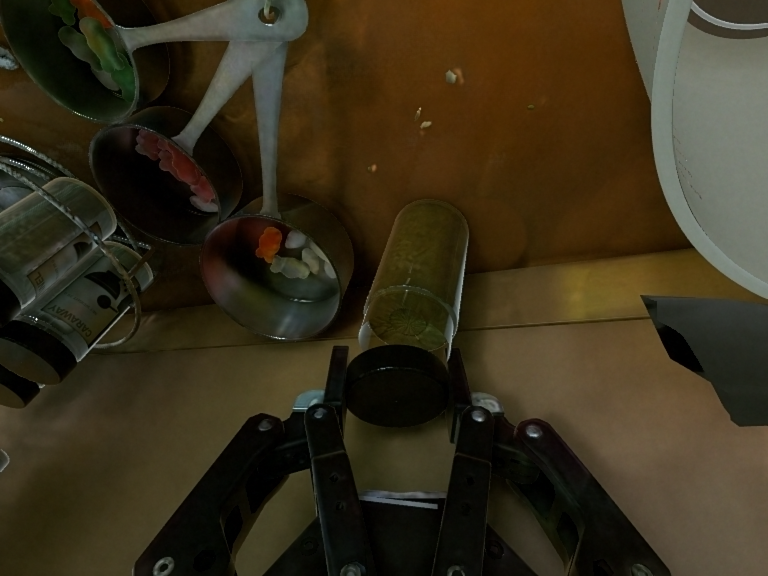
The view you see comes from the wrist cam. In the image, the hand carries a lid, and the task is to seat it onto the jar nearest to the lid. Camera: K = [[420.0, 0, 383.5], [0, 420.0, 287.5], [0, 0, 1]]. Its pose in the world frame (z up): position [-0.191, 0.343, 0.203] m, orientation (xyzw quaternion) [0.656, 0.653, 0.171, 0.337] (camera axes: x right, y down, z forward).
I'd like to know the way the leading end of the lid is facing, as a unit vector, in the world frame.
[0.00, -0.21, -0.98]
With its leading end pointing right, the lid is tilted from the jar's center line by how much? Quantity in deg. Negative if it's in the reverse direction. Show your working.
Leading end at (396,376)
10 mm back along its center line: (396,396)
If it were straight, that would be at (391,396)
The difference has a component of 4.8 px right
At about 2.36 px/mm, that's 4.8 / 2.36 = 2.0 mm
Its rear end leans asin(2.0 / 10) = 12° that way, so its leading end points left
=> -12
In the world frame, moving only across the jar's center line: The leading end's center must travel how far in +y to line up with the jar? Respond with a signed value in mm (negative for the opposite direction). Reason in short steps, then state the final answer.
Move right ≈ -0.1 mm, along [0.21, 0.98, 0.00]
Move away from the camera ≈ -14.2 mm, along [0.98, -0.21, 0.00]
y: -0.1 × 0.98 + -14.2 × -0.21 = 2.9 mm
=> 2.9
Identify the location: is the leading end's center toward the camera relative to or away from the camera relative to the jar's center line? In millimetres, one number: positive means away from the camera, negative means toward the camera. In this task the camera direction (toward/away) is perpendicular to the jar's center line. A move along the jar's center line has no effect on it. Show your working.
Leading end at (396,376), jar at (408,324)
Gap along the axis ≈ 19.1 mm
Pushed straight on, it lands at (404,344)
Its miss has a component of 19.9 px away from the camera
Scale that way ≈ 1.4 px/mm
Offset = 19.9 / 1.4 = 14.2 mm
=> 14.2
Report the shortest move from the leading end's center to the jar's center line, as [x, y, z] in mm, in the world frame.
[-13.9, 2.8, 0.0]
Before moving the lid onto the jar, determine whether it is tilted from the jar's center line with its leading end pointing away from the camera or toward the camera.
Away
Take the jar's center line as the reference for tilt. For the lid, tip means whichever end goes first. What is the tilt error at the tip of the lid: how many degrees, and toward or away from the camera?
2° away from the camera
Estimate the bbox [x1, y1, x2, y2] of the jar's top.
[369, 294, 450, 351]
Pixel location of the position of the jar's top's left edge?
(368,314)
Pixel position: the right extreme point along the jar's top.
(449,334)
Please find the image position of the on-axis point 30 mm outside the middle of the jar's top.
(395,379)
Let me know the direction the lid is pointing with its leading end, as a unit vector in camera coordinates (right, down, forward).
[0.01, -0.67, 0.74]
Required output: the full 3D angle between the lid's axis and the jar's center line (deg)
12°
